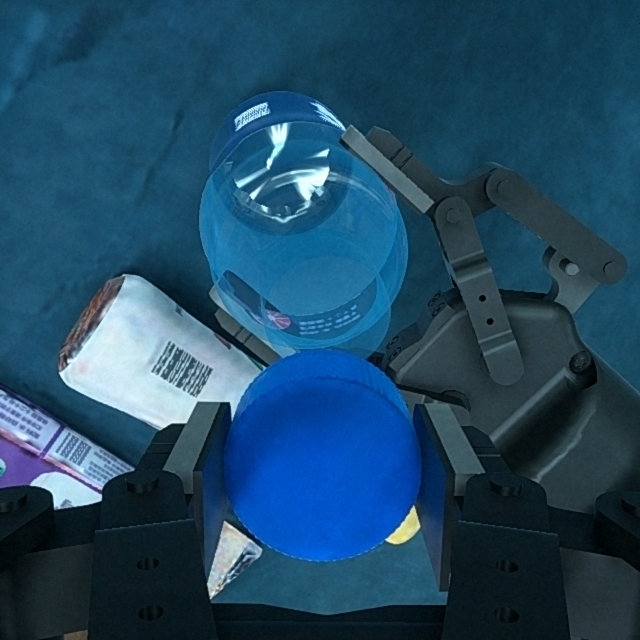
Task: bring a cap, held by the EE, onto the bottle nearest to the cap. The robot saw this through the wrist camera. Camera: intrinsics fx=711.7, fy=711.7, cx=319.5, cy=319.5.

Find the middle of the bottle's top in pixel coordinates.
[327, 317]
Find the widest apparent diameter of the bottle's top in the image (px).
129
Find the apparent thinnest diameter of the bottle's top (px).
115
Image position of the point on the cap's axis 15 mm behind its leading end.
[322, 463]
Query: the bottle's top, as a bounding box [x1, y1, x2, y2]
[263, 257, 391, 372]
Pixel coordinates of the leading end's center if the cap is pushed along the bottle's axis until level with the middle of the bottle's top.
[307, 364]
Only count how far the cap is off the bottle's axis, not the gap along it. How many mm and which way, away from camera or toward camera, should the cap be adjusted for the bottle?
12.2 mm toward the camera.
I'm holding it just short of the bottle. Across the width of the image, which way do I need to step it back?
To the right.
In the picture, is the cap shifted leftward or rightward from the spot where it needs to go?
It's shifted leftward.
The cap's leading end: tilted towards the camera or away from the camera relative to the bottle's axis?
away
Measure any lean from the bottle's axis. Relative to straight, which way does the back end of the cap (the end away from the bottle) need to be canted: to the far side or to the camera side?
Far side
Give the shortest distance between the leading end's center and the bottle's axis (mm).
14.8
